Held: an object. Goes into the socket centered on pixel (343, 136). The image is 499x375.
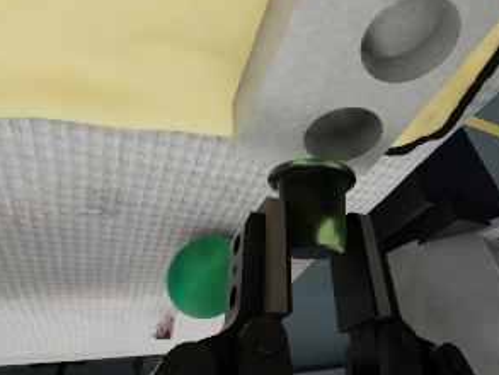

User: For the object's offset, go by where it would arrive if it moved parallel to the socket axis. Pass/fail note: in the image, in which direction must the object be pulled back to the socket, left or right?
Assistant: Right
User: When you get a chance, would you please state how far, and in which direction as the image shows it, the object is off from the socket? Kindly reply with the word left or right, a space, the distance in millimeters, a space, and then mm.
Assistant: left 16.8 mm
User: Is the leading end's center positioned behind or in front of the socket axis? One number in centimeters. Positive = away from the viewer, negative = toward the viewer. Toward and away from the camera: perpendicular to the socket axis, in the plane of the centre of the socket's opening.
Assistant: -0.86
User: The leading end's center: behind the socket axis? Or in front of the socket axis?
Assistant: in front
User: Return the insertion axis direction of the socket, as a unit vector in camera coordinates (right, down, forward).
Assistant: [-0.16, -0.76, 0.63]
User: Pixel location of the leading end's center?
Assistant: (312, 178)
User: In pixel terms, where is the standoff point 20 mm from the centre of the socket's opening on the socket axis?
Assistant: (353, 172)
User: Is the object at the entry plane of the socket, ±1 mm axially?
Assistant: no
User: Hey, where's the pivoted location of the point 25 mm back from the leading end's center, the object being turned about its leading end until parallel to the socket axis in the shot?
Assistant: (322, 238)
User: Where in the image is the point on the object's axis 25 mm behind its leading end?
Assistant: (312, 242)
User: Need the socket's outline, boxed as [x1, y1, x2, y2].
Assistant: [303, 107, 382, 161]
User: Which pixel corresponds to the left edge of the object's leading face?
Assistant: (269, 181)
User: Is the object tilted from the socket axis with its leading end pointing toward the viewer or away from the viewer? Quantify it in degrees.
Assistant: toward, 8°
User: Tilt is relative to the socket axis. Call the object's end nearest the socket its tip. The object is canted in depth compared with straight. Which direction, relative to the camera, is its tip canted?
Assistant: Toward the camera
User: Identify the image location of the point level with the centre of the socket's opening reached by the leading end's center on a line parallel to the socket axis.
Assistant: (303, 132)
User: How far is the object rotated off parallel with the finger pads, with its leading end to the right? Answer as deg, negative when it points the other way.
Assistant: 0
